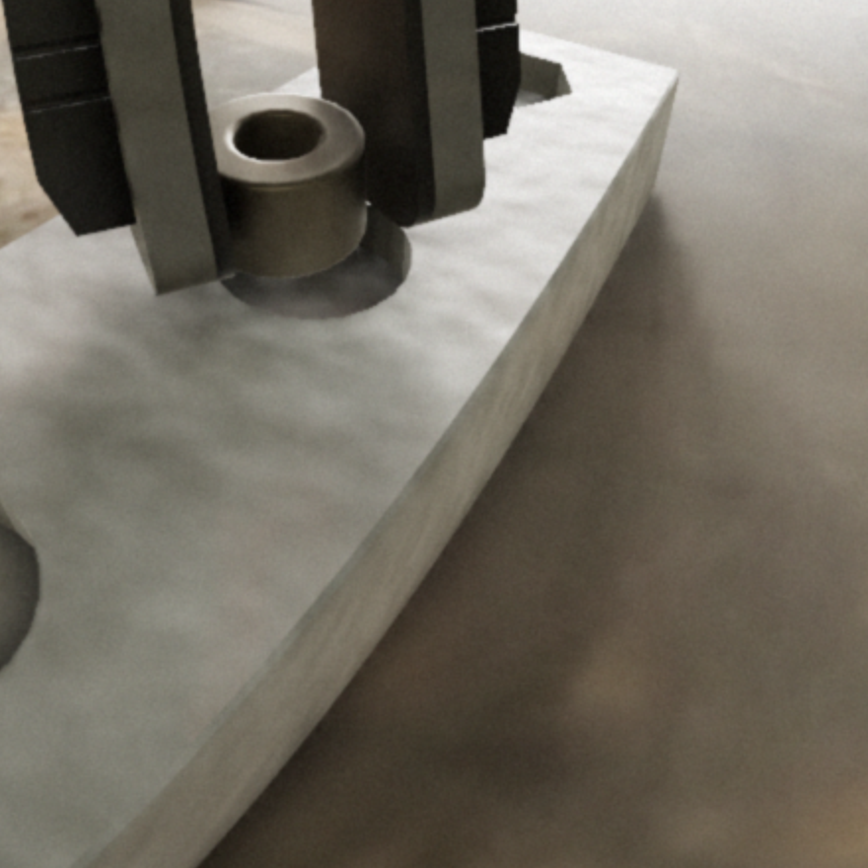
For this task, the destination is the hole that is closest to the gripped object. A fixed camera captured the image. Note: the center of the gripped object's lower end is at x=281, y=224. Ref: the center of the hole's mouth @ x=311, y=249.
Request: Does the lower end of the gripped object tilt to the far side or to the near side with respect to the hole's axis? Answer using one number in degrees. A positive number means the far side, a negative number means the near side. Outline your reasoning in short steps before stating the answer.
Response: If it were straight, the gripped object would be seen about 53° from end-on
It's seen about 51° from end-on
Its tail end leans 53 - 51 = 2° to the near side, so its lower end points to the far side
So: 2
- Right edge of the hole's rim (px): x=411, y=247
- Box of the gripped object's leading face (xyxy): [197, 175, 366, 281]
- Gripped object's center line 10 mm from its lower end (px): x=275, y=140
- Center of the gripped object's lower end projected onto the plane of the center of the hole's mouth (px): x=282, y=246
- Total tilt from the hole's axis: 2°
